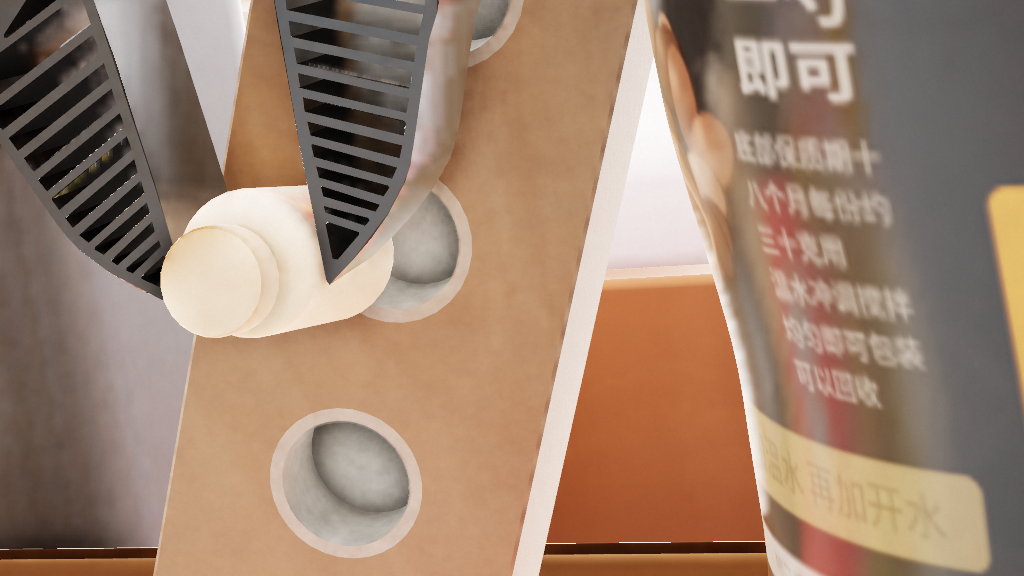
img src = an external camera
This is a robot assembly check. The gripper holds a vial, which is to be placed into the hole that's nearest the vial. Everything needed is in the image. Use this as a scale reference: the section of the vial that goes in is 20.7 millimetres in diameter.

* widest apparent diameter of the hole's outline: 138 px
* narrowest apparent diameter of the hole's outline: 128 px
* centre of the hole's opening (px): x=392, y=242
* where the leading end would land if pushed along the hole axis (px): x=359, y=229

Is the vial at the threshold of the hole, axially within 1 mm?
no
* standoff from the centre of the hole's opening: 14.8 mm
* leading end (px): x=332, y=252
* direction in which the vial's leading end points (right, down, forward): [0.25, -0.06, 0.97]
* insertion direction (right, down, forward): [0.22, -0.25, 0.94]

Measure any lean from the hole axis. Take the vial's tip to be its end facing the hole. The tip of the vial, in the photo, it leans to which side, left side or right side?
right

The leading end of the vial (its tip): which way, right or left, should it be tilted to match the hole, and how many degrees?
Left, 1.9°
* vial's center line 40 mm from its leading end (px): x=238, y=267

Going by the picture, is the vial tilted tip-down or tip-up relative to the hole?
tip-down

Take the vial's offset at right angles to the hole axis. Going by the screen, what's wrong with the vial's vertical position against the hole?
It's high
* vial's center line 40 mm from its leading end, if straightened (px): x=247, y=322
